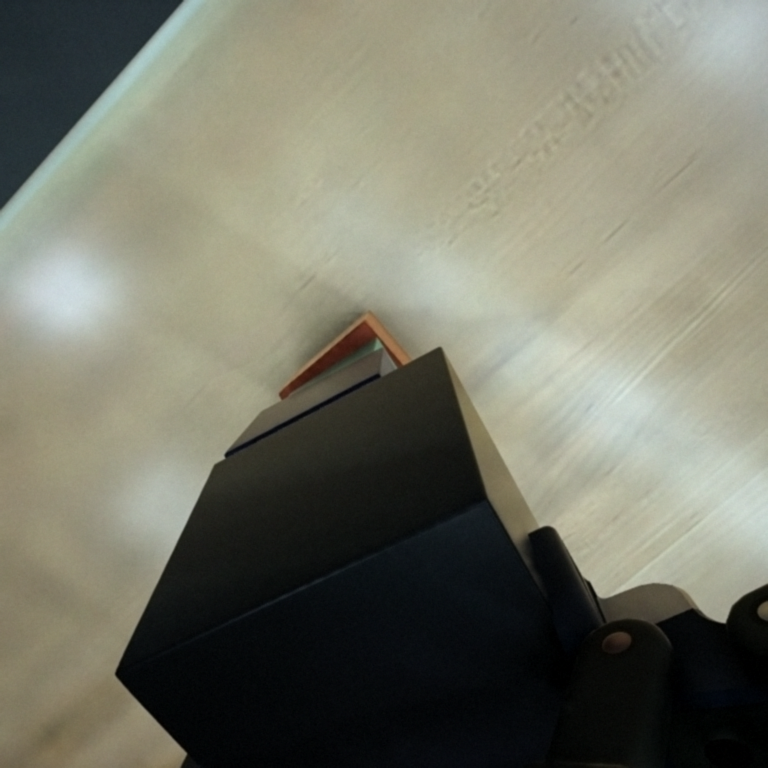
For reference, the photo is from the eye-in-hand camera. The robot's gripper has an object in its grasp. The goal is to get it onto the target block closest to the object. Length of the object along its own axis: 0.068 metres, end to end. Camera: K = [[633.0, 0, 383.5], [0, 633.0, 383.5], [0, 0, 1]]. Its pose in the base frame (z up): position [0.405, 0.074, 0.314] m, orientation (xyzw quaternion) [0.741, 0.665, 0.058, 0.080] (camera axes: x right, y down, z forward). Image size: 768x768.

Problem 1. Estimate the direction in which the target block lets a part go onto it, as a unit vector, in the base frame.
[0.00, 0.00, -1.00]
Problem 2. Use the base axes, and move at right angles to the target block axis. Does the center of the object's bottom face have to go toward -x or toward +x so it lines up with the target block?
-x
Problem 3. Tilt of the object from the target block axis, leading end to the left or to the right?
left
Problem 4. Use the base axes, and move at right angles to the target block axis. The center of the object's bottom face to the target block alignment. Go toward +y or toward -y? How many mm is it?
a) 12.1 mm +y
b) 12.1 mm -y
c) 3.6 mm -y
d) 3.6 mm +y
b
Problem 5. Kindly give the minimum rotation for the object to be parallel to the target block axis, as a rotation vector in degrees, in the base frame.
[1, -11, 0]
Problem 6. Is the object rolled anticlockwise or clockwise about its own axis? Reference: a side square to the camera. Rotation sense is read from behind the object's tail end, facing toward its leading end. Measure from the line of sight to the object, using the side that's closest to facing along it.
anticlockwise
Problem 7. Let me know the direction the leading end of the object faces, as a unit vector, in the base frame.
[-0.18, -0.02, -0.98]
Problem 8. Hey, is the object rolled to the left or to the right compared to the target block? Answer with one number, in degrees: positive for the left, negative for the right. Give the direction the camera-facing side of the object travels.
0.7
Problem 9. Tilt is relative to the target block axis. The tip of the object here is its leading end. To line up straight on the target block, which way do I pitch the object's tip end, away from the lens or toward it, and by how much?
Away from the lens, 10.0°
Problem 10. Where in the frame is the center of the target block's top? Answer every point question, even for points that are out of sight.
(343, 490)
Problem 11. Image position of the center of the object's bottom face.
(386, 504)
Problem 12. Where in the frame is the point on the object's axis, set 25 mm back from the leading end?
(388, 564)
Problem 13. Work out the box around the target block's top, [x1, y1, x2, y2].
[220, 371, 463, 600]
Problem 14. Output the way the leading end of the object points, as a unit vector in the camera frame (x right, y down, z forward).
[-0.02, -0.37, 0.93]
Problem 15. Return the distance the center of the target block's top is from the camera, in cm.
18.0 cm
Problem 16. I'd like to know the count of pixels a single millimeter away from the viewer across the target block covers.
3.4
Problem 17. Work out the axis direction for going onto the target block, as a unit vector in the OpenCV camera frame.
[0.02, -0.20, 0.98]
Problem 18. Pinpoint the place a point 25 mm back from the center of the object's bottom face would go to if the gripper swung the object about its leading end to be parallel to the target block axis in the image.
(384, 546)
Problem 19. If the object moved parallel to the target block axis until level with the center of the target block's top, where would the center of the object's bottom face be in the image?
(386, 492)
